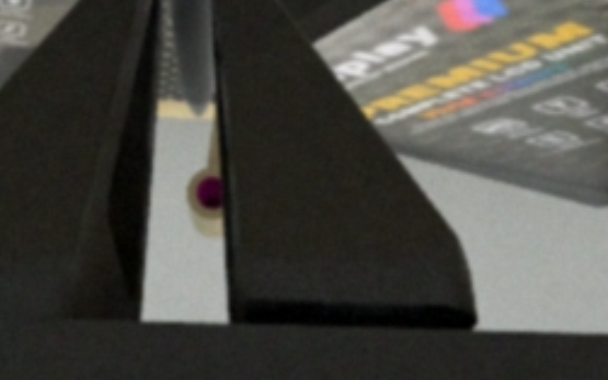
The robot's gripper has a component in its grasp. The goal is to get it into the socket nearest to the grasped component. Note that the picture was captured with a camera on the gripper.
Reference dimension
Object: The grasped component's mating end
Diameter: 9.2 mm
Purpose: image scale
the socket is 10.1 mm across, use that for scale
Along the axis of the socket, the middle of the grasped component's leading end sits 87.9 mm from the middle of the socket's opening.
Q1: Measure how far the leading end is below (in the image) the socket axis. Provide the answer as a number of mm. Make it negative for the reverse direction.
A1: 2.4
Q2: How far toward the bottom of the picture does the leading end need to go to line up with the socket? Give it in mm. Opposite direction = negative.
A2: -2.4
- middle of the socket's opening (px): (212, 192)
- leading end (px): (198, 114)
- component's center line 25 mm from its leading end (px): (196, 81)
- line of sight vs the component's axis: 19°
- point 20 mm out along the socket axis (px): (211, 177)
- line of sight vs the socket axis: 15°
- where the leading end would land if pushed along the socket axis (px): (207, 199)
